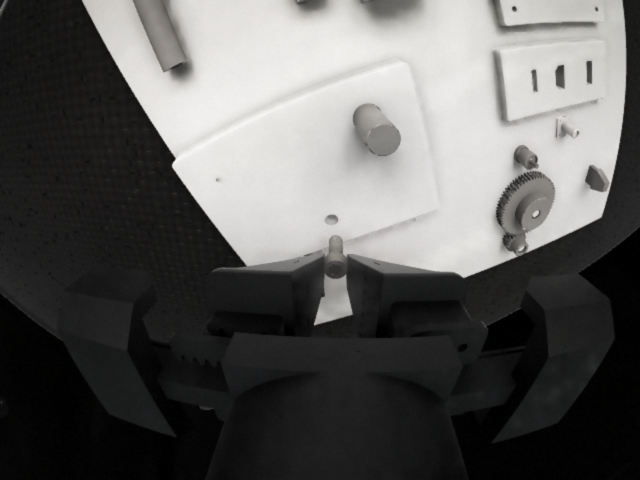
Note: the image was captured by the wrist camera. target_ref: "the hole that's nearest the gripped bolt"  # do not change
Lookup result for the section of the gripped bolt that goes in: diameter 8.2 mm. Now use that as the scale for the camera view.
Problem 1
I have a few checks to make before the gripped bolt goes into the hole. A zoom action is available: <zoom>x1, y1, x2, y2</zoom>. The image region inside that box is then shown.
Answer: <zoom>280, 190, 390, 300</zoom>
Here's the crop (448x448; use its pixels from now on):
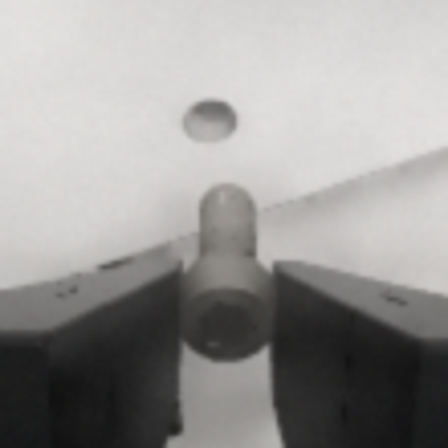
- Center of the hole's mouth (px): [210, 122]
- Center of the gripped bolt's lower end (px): [227, 206]
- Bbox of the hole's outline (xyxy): [183, 100, 236, 144]
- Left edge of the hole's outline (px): [183, 127]
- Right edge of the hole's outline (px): [237, 118]
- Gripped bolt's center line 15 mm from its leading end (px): [227, 265]
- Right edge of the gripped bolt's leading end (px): [255, 203]
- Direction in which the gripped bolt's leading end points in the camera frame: [0.05, -0.55, 0.84]
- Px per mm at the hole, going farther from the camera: 4.8
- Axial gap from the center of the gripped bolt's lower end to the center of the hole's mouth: 23 mm
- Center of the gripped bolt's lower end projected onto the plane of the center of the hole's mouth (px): [212, 113]
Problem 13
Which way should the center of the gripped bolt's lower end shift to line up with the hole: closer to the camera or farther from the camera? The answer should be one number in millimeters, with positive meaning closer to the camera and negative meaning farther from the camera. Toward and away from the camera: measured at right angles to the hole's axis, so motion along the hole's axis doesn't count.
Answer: -2
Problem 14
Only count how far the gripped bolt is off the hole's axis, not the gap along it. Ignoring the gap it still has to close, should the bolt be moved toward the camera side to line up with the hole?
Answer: No
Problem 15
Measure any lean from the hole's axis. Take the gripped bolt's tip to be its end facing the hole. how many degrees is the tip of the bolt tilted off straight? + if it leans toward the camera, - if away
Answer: -8.5°
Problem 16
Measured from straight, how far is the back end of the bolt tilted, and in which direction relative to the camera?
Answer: 8.5°, toward the camera
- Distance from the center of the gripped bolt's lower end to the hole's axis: 2 mm
